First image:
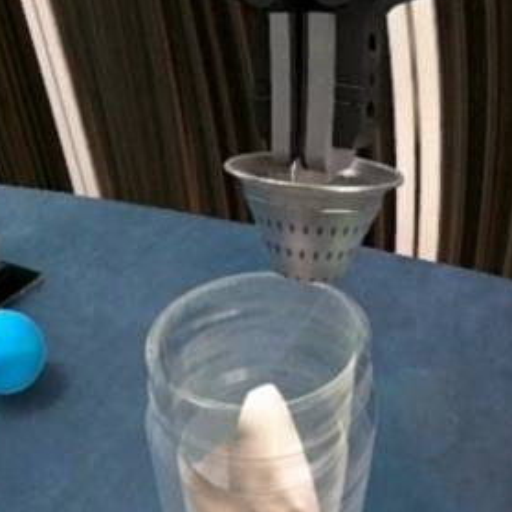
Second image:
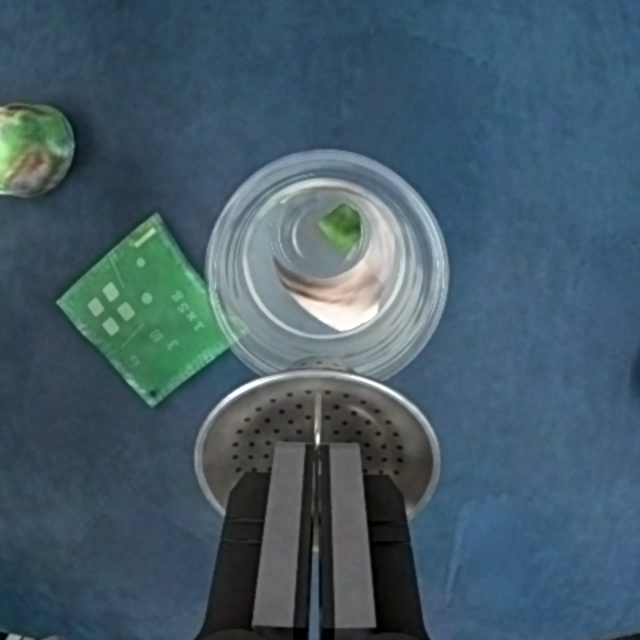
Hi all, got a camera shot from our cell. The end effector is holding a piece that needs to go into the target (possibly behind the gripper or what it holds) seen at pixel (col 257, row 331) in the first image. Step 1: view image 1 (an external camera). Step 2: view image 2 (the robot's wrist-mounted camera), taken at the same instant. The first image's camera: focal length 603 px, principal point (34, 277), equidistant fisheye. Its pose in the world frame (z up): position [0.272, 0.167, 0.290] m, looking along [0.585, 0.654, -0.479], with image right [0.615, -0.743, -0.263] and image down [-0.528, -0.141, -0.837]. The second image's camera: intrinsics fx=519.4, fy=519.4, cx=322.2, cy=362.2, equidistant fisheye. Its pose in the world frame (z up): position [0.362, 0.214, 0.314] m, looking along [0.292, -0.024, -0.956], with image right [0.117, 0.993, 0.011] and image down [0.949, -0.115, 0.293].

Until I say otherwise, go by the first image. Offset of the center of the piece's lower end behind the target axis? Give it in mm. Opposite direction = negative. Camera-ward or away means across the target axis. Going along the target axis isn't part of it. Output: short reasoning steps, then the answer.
Leading end at (307, 268), target at (257, 331)
Gap along the axis ≈ 3.0 mm
Pushed straight in, it lands at (307, 278)
Its miss has a component of 50.7 px away from the viewer
Scale that way ≈ 2.3 px/mm
Offset = 50.7 / 2.3 = 22.0 mm
=> 22.0
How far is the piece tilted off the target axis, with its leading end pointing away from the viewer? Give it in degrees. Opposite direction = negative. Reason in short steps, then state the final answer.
If it were straight, the piece would be seen about 58° from end-on
It's seen about 70° from end-on
Its back end leans 70 - 58 = 12° away from the viewer, so its leading end points toward the viewer
=> -12
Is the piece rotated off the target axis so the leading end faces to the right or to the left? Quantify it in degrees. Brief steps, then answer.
Leading end at (307, 268)
20 mm back along its center line: (313, 194)
If it were straight, that would be at (304, 200)
The difference has a component of 10.5 px to the right
At about 3.87 px/mm, that's 10.5 / 3.87 = 2.7 mm
Its back end leans asin(2.7 / 20) = 8° that way, so its leading end points to the left
=> 8° left
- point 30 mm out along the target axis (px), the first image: (247, 220)
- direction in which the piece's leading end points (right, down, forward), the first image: [0.07, 0.93, 0.36]
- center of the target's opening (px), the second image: (327, 278)
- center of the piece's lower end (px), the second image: (319, 393)
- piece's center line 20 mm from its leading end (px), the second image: (317, 450)
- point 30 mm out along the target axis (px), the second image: (330, 302)
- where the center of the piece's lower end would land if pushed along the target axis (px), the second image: (319, 388)
